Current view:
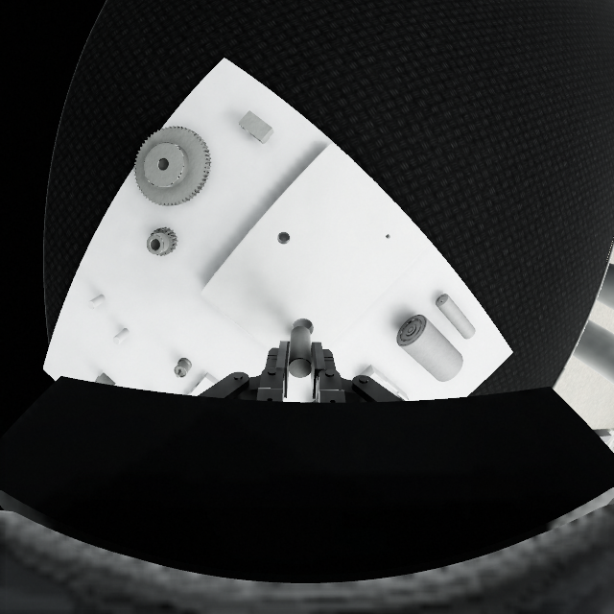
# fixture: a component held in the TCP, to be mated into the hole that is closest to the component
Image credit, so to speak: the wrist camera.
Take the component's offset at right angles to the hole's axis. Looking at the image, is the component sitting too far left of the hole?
Yes

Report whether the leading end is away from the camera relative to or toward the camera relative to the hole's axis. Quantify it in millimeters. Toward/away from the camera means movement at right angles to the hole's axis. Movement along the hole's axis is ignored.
away, 5 mm

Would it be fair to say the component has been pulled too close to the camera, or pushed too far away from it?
pushed

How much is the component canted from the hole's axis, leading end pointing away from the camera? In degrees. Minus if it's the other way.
-1

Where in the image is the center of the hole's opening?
[302, 328]

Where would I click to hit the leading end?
[300, 334]

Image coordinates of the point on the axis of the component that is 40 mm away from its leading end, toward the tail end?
[300, 361]

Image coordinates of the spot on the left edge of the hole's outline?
[291, 328]

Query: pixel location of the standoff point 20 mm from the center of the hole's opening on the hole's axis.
[303, 339]

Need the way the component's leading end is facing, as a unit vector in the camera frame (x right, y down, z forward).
[-0.01, -0.36, 0.93]

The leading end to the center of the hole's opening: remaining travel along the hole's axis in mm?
1 mm

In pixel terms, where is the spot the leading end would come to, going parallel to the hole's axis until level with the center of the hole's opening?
[300, 334]

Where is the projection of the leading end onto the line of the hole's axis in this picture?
[302, 328]
